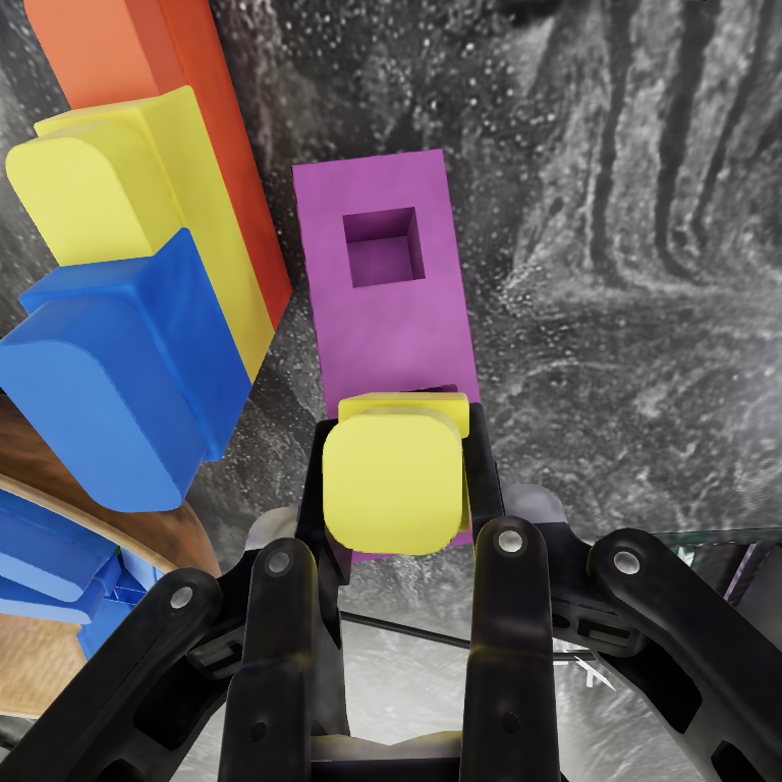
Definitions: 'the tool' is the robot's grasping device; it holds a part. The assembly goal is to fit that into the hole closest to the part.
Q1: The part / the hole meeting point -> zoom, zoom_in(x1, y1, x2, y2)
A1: zoom_in(330, 320, 600, 590)
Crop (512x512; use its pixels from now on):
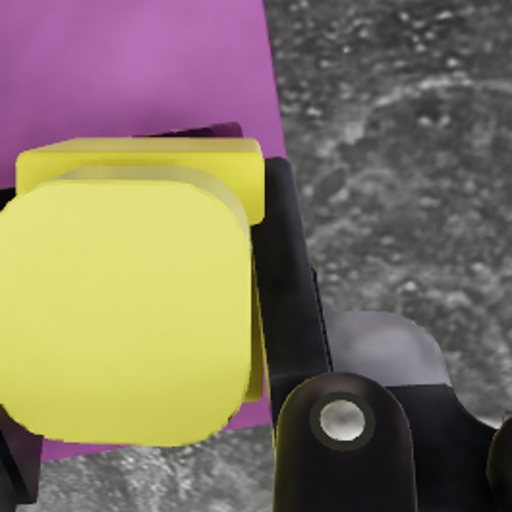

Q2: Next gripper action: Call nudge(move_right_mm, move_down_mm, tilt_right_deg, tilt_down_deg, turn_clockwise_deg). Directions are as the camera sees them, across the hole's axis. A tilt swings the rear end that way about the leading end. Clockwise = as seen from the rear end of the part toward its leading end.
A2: nudge(-0.1, 0.6, 12, -4, -8)

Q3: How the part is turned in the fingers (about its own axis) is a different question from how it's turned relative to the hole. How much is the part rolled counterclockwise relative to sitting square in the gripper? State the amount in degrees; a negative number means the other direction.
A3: -7
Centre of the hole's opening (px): (158, 232)
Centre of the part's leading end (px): (163, 233)
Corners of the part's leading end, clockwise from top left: (69, 137), (259, 138), (259, 330), (70, 324)
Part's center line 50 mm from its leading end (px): (125, 297)
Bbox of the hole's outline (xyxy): [45, 120, 270, 347]
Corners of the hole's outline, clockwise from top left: (45, 149), (240, 120), (270, 315), (74, 347)
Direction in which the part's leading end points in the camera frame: [0.14, -0.04, 0.99]

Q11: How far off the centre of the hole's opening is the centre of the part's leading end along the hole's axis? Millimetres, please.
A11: Can't tell exactly when looking along the axis: about 4 to 21 mm. A side view would settle it.
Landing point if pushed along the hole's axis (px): (158, 229)
